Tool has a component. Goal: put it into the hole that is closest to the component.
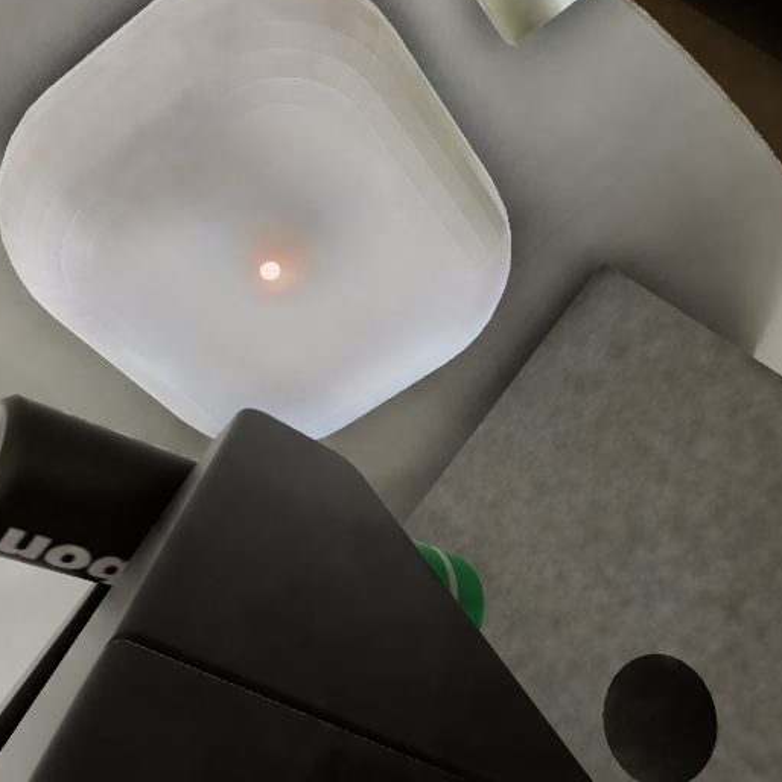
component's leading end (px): (445, 613)
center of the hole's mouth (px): (657, 718)
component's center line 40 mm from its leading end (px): (23, 479)
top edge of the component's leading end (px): (458, 556)
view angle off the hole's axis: 33 degrees
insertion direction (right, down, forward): [0.79, 0.38, 0.48]
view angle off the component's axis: 46 degrees
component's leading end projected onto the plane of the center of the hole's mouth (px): (655, 683)
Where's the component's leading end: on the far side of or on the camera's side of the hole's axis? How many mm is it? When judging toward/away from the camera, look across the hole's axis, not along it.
far side, 0.9 mm
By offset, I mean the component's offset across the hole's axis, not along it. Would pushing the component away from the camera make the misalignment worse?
Yes
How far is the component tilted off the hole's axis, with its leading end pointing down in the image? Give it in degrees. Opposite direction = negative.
-1
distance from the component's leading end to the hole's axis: 3.5 mm
